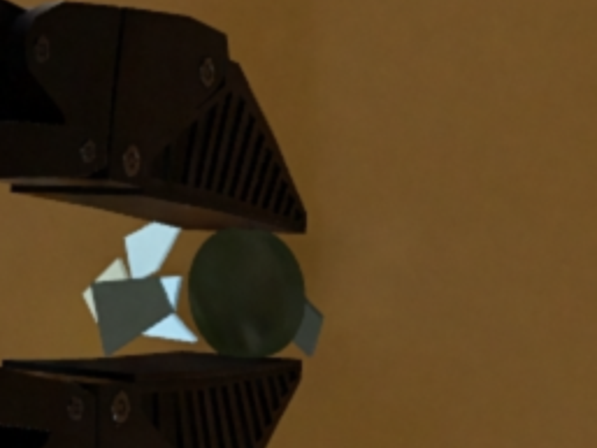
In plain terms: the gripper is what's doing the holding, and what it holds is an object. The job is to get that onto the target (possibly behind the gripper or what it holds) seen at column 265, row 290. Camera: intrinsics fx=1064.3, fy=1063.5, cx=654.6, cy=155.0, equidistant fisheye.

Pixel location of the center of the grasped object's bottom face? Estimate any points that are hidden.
(255, 292)

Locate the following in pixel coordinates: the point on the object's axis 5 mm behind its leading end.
(239, 294)

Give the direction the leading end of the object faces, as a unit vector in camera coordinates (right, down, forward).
[0.30, 0.03, 0.95]

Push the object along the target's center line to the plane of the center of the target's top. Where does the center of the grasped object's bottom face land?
(266, 290)

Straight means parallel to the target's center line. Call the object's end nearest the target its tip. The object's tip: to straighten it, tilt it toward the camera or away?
Away, by 10°.

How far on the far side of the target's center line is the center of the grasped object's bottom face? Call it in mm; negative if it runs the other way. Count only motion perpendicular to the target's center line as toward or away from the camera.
-0.4
